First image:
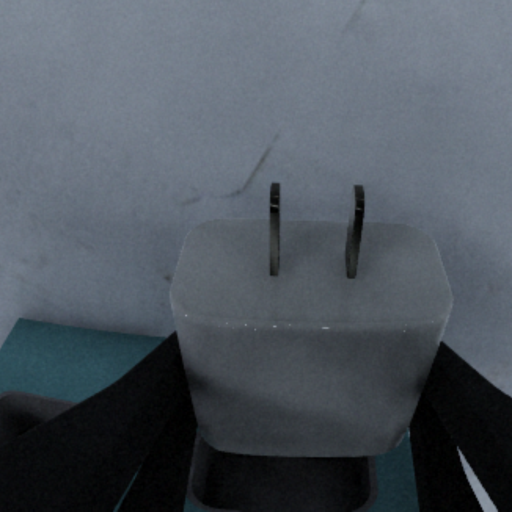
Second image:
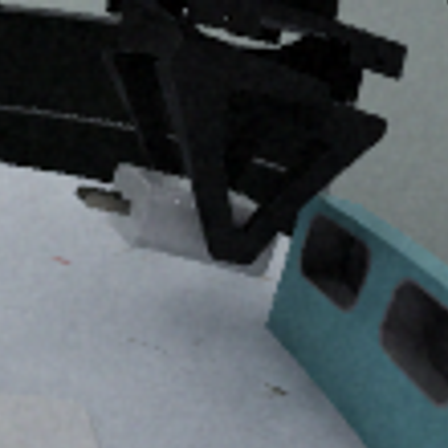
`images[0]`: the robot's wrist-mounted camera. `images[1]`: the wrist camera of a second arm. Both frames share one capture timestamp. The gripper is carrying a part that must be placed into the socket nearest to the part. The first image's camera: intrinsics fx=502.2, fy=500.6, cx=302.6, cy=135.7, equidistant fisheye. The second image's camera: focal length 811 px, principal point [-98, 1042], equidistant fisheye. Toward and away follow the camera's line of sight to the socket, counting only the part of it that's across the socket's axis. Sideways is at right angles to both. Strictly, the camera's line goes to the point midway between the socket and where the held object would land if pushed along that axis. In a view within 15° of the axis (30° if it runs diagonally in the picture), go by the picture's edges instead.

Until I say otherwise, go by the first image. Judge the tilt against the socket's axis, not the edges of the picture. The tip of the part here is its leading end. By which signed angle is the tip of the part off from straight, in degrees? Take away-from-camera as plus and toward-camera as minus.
+4°
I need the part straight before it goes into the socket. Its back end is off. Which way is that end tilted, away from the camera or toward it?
Toward the camera.
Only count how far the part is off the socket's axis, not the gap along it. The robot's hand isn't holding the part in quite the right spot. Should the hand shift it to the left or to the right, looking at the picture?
It should shift it to the left.
